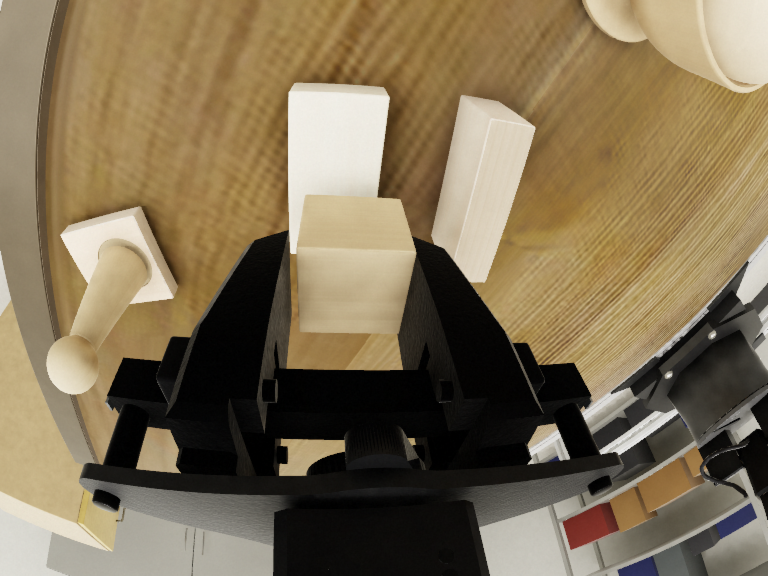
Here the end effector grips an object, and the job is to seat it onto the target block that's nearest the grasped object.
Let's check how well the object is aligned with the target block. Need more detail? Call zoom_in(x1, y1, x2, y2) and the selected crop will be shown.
zoom_in(180, 30, 540, 390)
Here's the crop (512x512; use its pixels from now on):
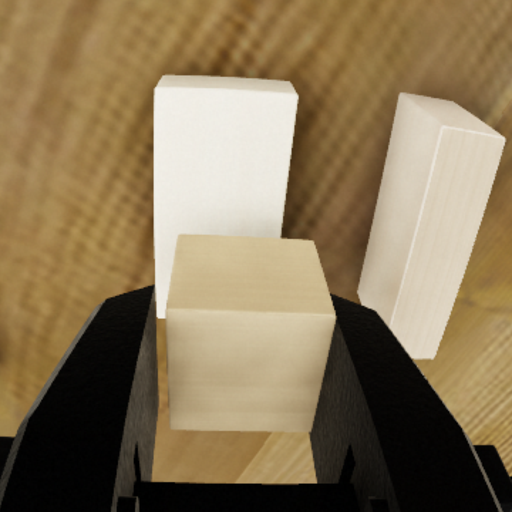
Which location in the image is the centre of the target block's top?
[218, 216]
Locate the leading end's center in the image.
[241, 292]
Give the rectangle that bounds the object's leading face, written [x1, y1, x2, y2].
[177, 232, 314, 345]
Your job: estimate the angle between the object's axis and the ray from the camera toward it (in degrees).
33
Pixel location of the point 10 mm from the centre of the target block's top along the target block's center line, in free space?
[218, 236]
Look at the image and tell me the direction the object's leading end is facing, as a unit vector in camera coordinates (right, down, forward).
[-0.10, -0.65, 0.75]
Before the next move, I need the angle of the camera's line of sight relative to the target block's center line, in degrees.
26
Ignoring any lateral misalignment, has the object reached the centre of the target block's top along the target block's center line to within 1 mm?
no
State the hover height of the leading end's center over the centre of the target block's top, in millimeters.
15.6
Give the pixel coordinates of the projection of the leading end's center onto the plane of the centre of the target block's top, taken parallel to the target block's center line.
[239, 257]
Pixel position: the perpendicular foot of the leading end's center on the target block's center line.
[217, 249]
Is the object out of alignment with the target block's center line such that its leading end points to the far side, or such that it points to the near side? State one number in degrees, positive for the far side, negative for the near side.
+1
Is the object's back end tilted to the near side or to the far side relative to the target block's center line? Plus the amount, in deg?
1 degree to the near side
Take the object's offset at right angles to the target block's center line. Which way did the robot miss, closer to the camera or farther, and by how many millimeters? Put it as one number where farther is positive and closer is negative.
+11.0 mm
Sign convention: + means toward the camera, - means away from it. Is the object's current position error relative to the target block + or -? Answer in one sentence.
The error is -.
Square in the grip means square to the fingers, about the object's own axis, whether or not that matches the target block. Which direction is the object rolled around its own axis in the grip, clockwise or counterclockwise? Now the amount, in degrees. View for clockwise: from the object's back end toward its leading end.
0 degrees
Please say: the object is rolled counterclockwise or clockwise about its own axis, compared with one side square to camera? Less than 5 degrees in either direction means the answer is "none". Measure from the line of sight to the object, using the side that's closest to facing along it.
clockwise
